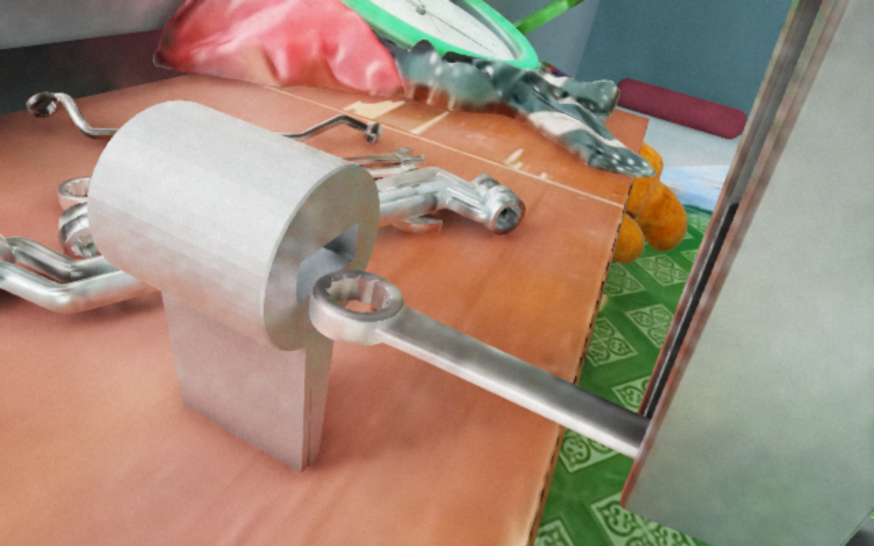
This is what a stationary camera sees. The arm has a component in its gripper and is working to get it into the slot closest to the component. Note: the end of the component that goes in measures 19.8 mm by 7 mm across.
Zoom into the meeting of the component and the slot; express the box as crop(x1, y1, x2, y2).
crop(110, 0, 640, 530)
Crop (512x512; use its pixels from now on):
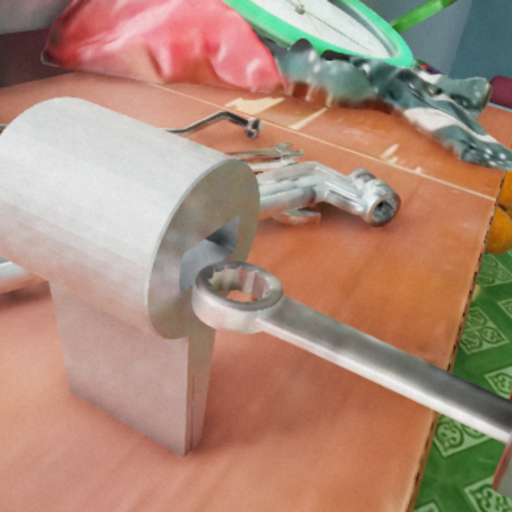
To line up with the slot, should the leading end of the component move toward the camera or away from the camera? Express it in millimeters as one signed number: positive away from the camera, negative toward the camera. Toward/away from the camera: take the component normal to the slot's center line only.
+3.7
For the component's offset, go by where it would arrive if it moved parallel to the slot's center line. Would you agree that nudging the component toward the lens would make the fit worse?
Yes
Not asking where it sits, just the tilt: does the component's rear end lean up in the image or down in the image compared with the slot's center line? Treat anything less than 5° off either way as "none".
none
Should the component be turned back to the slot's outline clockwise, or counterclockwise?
counterclockwise
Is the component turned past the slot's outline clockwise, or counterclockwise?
clockwise
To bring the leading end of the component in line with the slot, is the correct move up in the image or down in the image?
up
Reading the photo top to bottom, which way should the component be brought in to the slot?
Toward the top
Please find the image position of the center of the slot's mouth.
(211, 252)
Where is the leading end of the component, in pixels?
(200, 278)
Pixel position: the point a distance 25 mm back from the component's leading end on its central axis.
(298, 323)
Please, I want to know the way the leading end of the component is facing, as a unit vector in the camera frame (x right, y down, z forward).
[-0.89, -0.38, 0.25]
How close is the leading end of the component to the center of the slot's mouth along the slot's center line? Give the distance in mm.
2.1 mm
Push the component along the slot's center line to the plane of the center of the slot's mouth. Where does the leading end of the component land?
(192, 274)
